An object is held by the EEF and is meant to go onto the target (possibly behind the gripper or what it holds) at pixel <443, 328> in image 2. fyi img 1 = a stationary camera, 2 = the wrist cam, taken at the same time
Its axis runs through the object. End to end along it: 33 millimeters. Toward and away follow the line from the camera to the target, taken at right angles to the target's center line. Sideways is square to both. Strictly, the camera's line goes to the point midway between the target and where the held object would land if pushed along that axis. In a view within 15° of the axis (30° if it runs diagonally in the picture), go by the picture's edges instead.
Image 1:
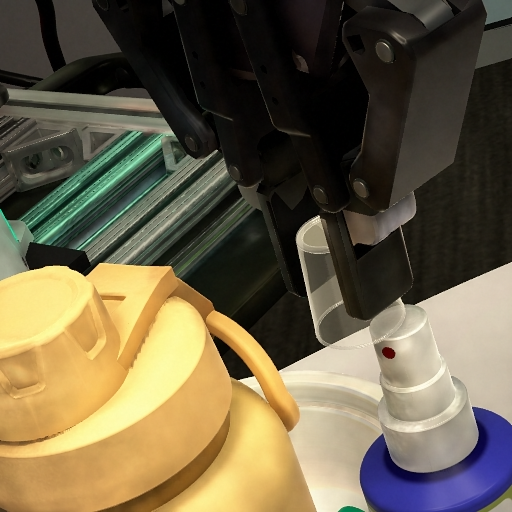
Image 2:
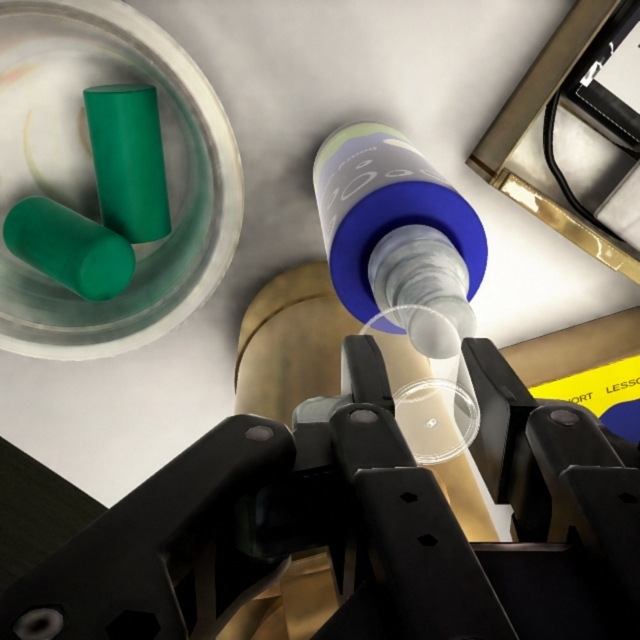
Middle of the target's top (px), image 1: (397, 321)
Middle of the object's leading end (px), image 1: (360, 321)
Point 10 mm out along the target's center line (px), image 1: (389, 293)
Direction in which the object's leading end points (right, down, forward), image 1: [0.29, 0.82, 0.49]
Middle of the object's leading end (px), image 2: (406, 354)
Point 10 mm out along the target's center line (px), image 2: (451, 345)
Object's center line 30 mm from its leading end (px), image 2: (428, 416)
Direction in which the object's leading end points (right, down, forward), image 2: [-0.05, -0.40, 0.92]
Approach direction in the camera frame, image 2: [-0.05, -0.40, 0.92]
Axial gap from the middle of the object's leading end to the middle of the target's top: 1 mm
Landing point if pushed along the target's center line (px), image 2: (406, 351)
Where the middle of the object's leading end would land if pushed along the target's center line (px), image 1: (361, 325)
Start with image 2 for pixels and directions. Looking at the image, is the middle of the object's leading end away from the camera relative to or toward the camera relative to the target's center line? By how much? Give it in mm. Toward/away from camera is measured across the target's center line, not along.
Away, 2 mm
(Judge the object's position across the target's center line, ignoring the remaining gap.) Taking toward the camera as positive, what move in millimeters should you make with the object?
2 mm
